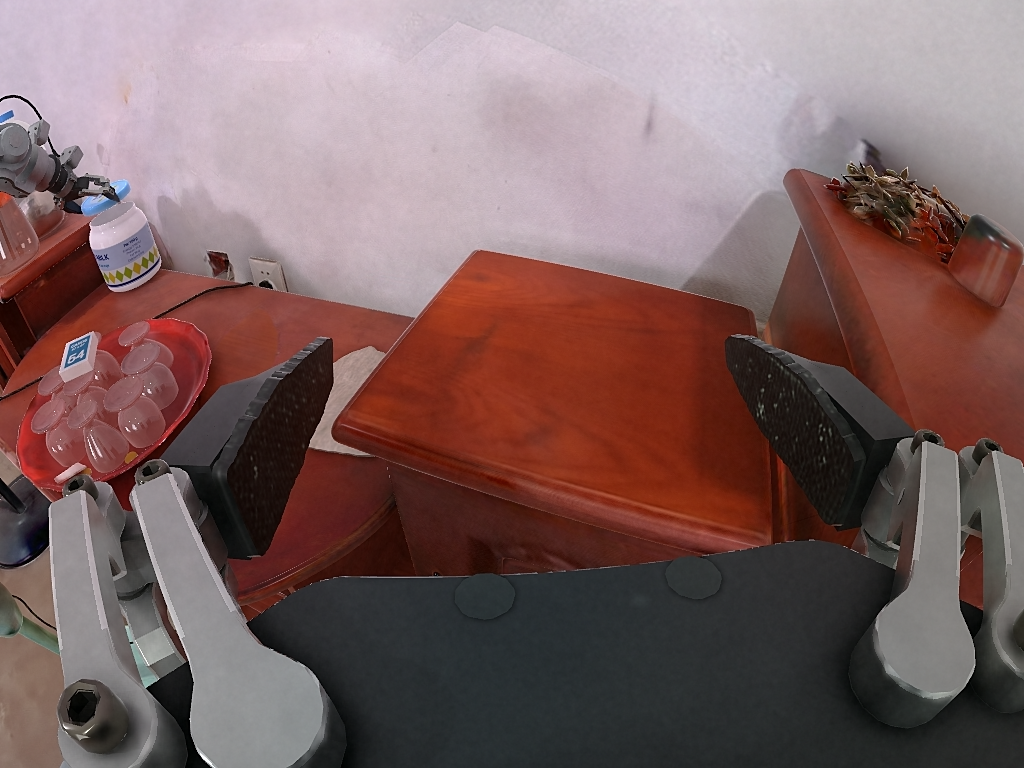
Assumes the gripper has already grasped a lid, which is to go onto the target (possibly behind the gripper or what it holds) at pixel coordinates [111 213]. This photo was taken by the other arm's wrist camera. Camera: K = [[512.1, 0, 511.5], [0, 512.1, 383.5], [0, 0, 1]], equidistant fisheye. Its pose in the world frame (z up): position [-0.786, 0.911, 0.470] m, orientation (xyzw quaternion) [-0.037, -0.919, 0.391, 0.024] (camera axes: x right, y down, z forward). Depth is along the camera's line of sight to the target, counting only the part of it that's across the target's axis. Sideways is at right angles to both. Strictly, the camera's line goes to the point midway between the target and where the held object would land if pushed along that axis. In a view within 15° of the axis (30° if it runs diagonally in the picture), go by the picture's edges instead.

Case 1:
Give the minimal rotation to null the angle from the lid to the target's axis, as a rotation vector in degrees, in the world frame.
[4, -1, 0]

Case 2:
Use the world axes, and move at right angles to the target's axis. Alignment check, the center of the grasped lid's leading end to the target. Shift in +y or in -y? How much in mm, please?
Unclear from this view: somewhere between 10.0 mm -y and 3.0 mm +y. A closer look or another angle would help.

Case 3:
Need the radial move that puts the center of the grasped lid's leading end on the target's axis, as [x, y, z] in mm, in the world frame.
[-0.7, -0.1, 0.0]

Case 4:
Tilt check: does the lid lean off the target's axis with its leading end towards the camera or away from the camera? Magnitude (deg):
Away, 3°

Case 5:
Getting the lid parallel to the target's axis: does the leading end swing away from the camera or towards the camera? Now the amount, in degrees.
Towards, 3°

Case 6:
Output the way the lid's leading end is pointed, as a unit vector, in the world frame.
[-0.01, -0.08, -1.00]

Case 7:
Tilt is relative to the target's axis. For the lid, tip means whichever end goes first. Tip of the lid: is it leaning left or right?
Right.
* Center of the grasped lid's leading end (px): (106, 200)
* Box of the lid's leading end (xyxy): [83, 186, 131, 216]
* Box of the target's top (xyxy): [89, 201, 134, 227]
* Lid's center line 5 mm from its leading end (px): (106, 198)
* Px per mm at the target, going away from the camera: 0.1
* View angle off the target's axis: 75°
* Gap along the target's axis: 31.8 mm
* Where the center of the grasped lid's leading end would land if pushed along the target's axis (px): (111, 213)
